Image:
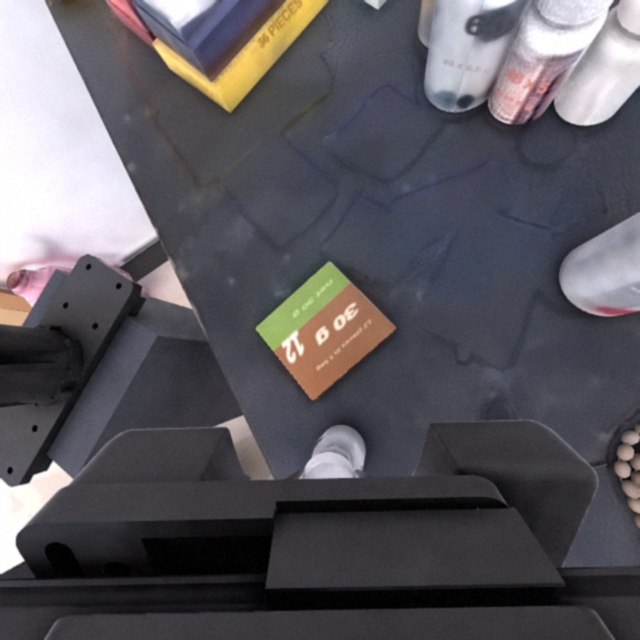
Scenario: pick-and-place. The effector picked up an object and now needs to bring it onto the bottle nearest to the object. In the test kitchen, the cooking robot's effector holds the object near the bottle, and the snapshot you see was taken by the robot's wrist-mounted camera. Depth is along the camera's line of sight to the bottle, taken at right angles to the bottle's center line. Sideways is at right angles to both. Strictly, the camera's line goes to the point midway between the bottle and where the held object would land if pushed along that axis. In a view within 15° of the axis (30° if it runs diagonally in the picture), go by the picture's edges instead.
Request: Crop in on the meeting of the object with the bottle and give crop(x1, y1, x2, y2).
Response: crop(260, 440, 360, 540)
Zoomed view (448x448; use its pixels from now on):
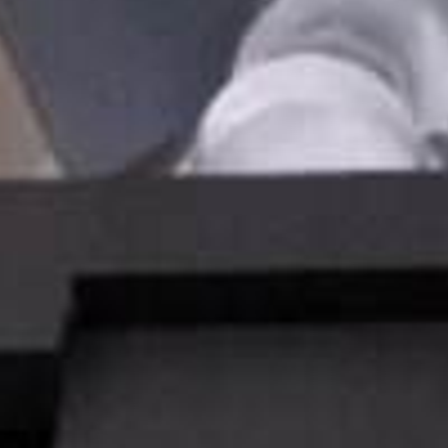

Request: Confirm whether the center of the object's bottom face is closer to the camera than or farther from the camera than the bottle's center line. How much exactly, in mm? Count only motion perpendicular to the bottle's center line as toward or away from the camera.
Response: 0.3 mm closer

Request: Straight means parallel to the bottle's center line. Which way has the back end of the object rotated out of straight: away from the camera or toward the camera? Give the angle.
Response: Away from the camera, 6°

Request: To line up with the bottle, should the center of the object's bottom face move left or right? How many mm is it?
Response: 0.5 mm right

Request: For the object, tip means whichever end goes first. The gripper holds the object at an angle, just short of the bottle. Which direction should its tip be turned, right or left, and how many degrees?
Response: Right, 14 degrees

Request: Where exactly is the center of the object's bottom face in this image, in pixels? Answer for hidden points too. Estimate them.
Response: (309, 162)

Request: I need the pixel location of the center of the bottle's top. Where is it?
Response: (326, 131)

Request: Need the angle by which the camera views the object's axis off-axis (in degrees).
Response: 31

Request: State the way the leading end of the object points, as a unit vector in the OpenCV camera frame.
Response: [0.02, -0.04, 1.00]

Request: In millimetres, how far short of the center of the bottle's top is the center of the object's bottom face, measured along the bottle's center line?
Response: 11.6 mm

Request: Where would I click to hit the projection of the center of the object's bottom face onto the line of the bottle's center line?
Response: (311, 167)

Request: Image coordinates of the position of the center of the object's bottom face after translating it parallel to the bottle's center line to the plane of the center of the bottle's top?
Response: (324, 126)
